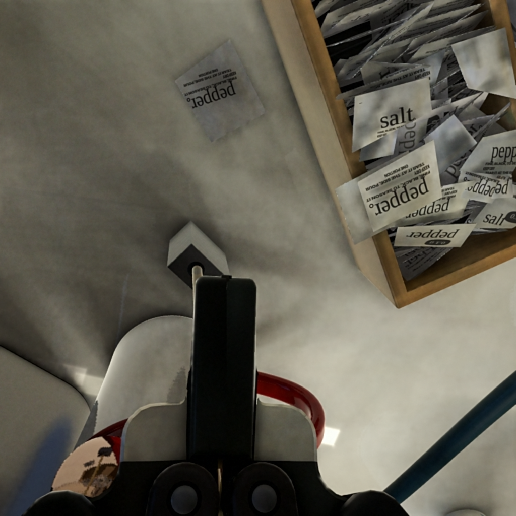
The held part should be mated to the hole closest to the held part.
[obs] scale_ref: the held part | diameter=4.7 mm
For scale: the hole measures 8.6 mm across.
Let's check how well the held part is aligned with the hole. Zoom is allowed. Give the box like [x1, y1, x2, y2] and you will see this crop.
[150, 210, 250, 310]
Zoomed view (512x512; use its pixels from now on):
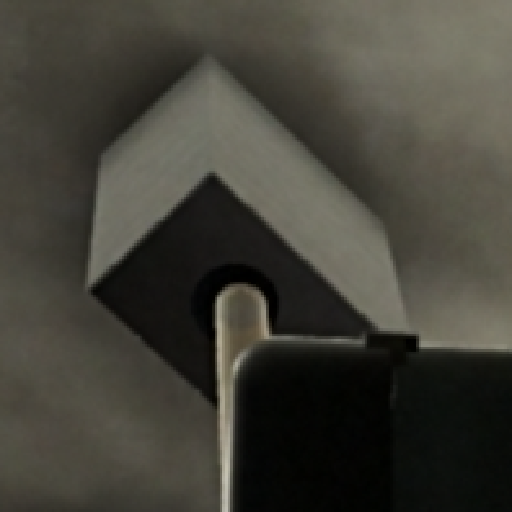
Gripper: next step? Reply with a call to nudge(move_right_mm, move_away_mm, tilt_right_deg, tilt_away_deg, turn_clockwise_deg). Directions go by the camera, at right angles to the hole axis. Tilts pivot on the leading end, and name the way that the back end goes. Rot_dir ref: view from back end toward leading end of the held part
nudge(-0.6, 1.9, 0, -1, 0)
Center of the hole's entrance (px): [234, 304]
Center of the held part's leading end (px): [240, 304]
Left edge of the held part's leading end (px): [215, 305]
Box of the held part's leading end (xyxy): [216, 281, 265, 327]
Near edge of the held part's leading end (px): [239, 281]
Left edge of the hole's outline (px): [190, 307]
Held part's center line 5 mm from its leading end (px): [241, 322]
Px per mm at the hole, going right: 10.2
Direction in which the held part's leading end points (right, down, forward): [-0.14, -0.33, 0.94]
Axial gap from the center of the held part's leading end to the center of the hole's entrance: 5 mm
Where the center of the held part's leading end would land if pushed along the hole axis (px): [239, 286]
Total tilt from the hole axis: 1°
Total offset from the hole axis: 2 mm
